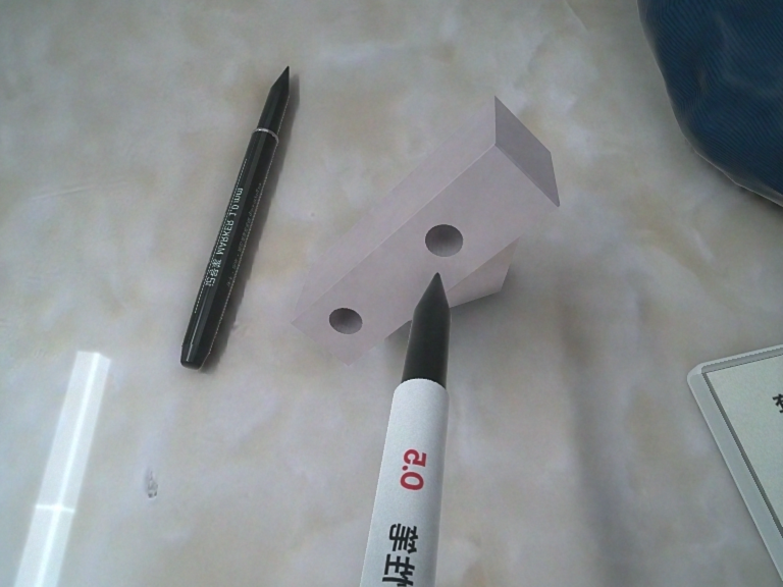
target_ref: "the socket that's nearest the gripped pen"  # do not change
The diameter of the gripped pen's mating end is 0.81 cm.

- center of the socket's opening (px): [444, 240]
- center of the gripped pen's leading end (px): [437, 272]
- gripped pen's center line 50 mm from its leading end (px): [416, 443]
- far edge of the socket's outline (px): [442, 256]

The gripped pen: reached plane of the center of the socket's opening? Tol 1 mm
no
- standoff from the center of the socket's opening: 9 mm
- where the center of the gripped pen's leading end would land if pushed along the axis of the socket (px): [440, 250]
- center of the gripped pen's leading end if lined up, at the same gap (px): [441, 262]

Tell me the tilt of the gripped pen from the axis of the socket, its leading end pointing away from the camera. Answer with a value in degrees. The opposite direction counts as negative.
0

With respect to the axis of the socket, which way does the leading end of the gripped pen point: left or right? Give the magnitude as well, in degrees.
right, 1 deg

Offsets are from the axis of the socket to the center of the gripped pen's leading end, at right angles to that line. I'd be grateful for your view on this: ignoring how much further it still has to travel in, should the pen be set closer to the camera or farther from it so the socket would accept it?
closer

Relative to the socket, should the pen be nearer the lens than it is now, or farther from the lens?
Nearer
